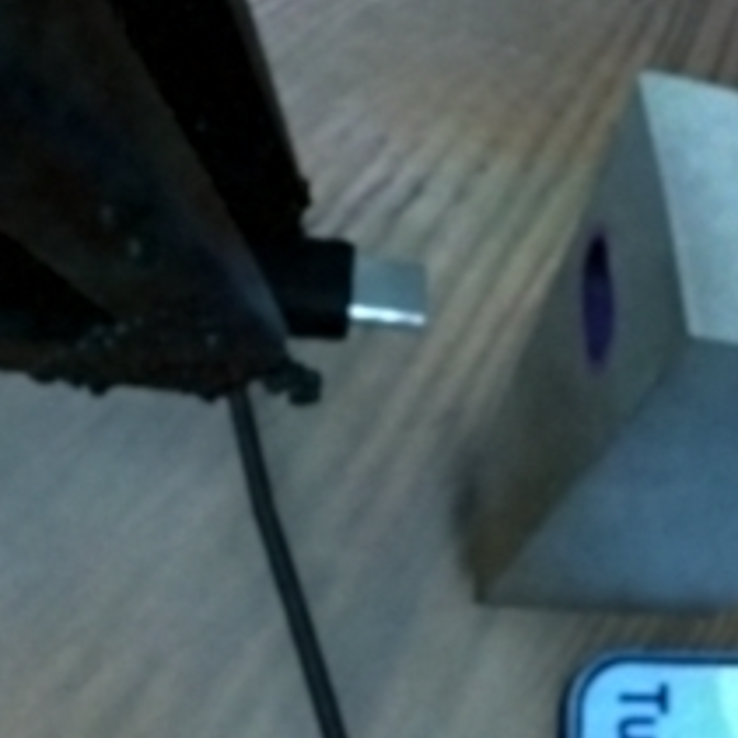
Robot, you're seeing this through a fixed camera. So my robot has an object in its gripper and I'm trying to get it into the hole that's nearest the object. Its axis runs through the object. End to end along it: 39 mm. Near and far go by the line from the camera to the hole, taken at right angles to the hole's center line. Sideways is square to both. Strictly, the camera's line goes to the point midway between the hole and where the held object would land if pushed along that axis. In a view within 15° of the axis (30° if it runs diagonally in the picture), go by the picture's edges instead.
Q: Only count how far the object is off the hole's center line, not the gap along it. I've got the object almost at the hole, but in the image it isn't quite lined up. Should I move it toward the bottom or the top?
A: top

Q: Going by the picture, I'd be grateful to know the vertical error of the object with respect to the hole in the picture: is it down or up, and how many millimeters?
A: Down, 1.9 mm

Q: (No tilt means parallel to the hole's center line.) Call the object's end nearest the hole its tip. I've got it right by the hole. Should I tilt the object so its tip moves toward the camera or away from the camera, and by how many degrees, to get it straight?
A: Tip toward the camera, 3°

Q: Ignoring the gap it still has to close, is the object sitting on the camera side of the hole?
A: No

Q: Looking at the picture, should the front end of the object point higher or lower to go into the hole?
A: higher
